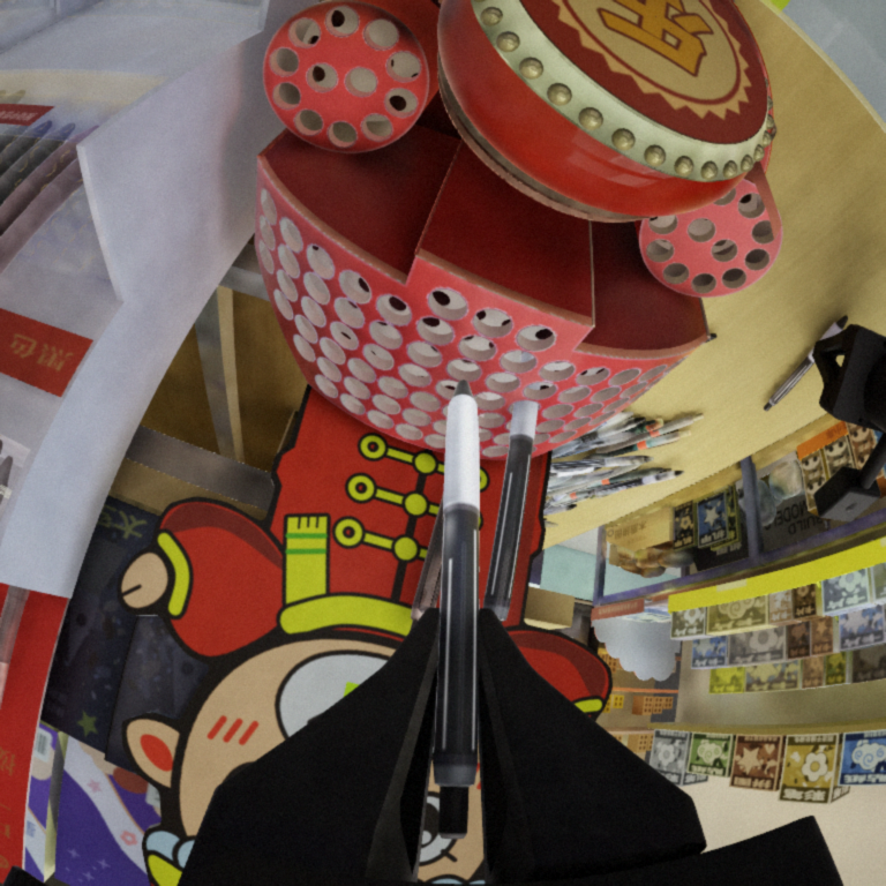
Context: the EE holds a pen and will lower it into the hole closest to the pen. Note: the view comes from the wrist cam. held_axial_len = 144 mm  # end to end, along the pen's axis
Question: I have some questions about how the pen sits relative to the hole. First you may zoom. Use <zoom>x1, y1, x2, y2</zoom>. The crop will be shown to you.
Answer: <zoom>380, 290, 550, 460</zoom>
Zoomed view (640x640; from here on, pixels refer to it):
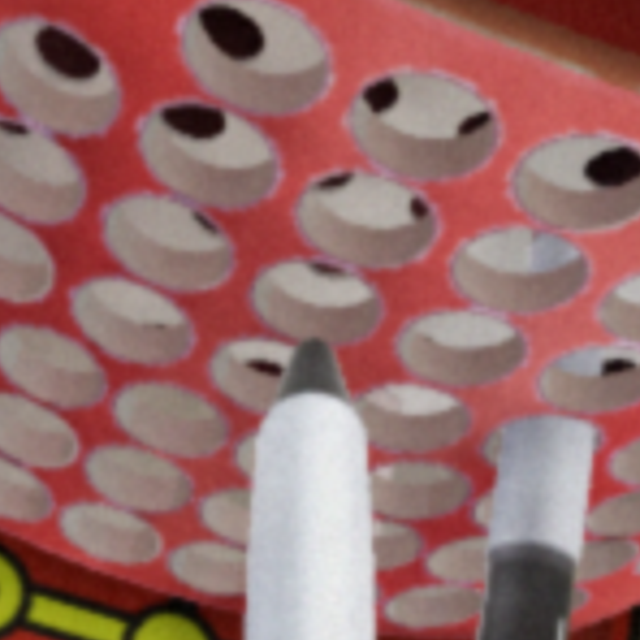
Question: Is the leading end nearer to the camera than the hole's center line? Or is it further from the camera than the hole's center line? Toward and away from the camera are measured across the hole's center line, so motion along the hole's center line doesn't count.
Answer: Nearer
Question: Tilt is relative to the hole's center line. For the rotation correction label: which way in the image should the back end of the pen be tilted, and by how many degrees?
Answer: Left, 7°
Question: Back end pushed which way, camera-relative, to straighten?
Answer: Away from the camera.
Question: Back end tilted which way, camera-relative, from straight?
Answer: Toward the camera.
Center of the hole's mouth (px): [315, 303]
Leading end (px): [312, 346]
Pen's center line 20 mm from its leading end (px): [311, 489]
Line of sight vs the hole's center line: 52°
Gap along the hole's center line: 0.0079 m
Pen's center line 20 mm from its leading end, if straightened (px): [278, 517]
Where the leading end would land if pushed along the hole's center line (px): [325, 285]
